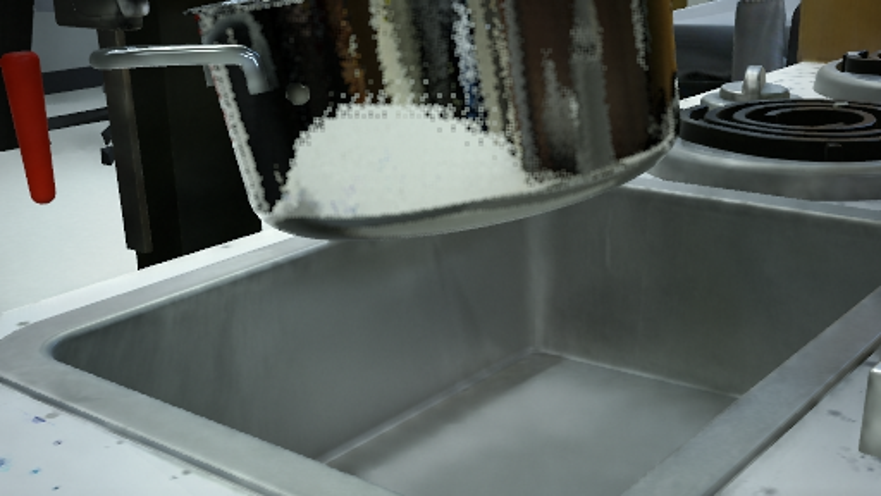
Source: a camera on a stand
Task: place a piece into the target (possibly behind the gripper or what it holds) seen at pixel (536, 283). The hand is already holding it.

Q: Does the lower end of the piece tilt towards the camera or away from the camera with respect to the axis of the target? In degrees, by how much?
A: 1° towards
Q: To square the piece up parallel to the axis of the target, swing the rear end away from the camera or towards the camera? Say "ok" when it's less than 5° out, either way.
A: ok
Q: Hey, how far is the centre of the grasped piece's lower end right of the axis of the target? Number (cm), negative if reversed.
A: -1.86
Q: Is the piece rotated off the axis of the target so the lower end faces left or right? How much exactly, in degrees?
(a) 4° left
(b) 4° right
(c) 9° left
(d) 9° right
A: d
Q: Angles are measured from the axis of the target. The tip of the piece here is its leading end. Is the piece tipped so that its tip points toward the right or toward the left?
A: Its tip points toward the right.
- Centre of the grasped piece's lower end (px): (468, 187)
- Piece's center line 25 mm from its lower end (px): (452, 99)
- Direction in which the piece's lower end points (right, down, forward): [0.18, 0.95, 0.25]
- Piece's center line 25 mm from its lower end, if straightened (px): (466, 98)
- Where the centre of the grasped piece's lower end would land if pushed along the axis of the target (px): (471, 284)
